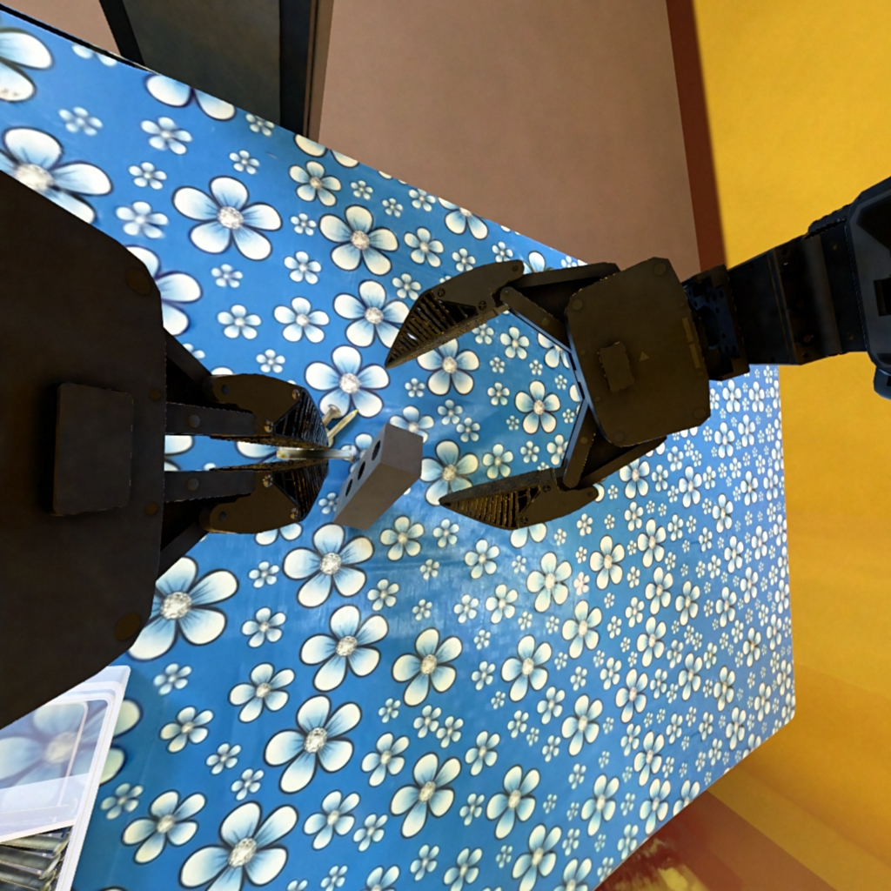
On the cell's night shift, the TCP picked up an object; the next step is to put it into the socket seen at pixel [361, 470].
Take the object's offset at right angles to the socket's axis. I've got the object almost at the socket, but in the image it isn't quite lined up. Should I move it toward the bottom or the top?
bottom
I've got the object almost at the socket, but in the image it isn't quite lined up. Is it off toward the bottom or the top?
top
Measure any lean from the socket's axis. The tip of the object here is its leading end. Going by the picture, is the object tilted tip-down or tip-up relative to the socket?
tip-up
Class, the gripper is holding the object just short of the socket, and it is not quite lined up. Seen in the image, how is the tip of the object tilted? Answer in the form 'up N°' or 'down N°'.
up 18°
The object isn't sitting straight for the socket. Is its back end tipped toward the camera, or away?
Toward
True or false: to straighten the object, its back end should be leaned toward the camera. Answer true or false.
false
